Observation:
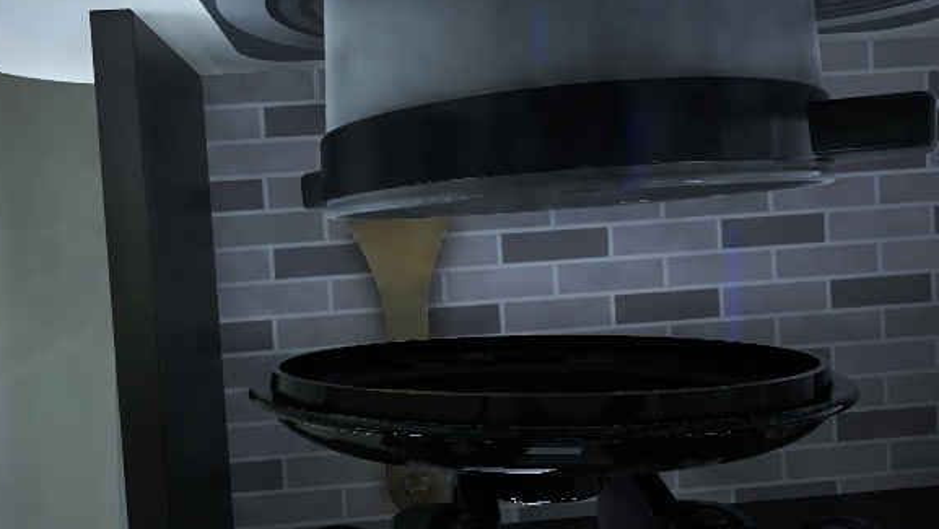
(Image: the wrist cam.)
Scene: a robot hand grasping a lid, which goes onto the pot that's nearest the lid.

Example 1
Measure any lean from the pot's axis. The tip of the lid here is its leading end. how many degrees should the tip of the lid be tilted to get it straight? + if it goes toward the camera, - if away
+4°

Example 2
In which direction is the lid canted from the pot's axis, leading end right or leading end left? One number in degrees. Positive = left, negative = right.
-2

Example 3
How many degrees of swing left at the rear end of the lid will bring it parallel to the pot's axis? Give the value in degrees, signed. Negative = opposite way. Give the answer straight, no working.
-2

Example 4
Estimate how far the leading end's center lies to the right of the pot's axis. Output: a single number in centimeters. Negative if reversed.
-0.89

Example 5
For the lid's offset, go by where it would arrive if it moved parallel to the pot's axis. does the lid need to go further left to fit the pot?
no

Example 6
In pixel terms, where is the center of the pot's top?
(564, 203)

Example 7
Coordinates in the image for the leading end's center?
(535, 355)

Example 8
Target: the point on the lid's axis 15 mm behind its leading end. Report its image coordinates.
(537, 423)

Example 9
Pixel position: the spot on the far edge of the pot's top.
(560, 209)

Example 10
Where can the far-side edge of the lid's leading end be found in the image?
(538, 334)

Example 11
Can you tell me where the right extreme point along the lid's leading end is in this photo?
(814, 353)

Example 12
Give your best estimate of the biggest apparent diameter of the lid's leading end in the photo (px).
558

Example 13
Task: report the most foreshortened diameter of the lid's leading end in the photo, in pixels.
62

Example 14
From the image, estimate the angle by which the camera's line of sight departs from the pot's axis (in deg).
88

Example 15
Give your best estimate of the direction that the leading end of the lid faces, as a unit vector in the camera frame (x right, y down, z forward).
[-0.03, -1.00, 0.02]

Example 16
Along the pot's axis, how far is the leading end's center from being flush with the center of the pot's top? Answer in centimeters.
3.37 cm

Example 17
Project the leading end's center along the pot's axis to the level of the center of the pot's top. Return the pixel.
(525, 202)

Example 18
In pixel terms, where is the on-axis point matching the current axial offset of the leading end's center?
(572, 334)
